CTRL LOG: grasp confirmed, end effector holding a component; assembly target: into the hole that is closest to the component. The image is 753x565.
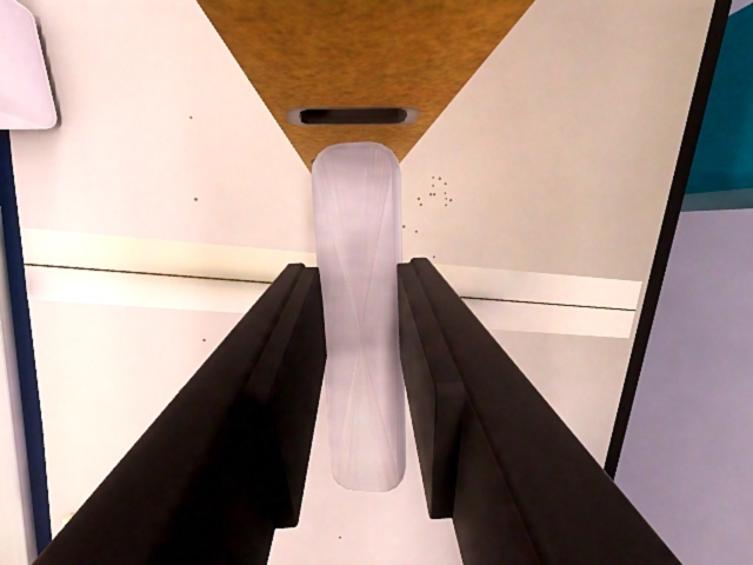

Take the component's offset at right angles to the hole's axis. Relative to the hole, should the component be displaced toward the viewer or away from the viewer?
Toward the viewer
